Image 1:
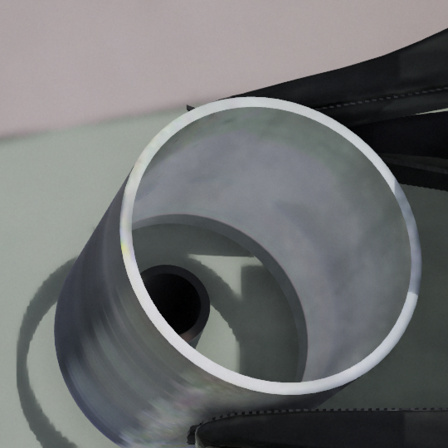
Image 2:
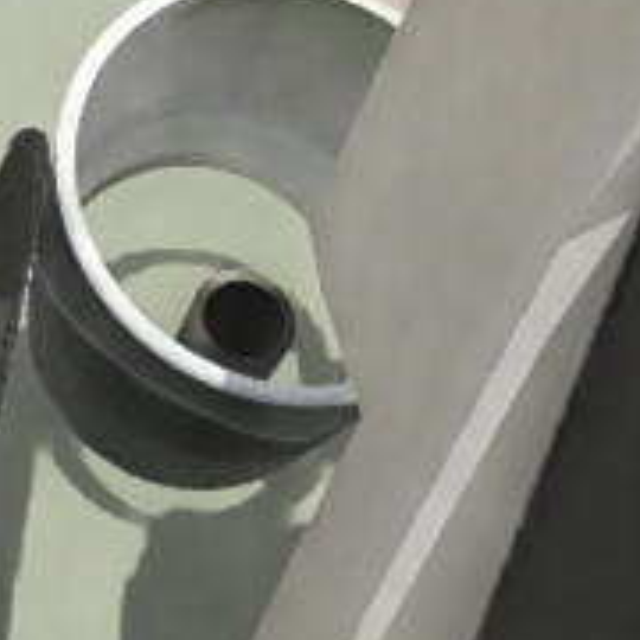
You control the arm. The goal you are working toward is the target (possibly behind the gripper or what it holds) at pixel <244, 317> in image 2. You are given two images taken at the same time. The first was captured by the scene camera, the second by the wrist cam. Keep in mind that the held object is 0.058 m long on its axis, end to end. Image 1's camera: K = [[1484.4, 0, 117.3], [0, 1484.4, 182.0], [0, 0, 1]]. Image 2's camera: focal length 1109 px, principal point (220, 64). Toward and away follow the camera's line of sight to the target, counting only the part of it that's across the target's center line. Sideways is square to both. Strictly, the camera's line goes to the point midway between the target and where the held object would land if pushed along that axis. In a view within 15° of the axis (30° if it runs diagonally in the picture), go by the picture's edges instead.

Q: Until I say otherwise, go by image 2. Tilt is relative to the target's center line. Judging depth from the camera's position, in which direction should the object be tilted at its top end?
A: Away from the camera's position
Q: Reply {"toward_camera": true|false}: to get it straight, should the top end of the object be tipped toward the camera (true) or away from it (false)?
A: {"toward_camera": false}
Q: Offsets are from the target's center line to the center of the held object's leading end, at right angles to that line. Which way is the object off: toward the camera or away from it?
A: Toward the camera, 6.1 mm.
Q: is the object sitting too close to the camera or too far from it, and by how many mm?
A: too close to the camera, 6.1 mm
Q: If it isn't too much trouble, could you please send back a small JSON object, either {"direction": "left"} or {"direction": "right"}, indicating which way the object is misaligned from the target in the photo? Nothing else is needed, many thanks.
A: {"direction": "left"}
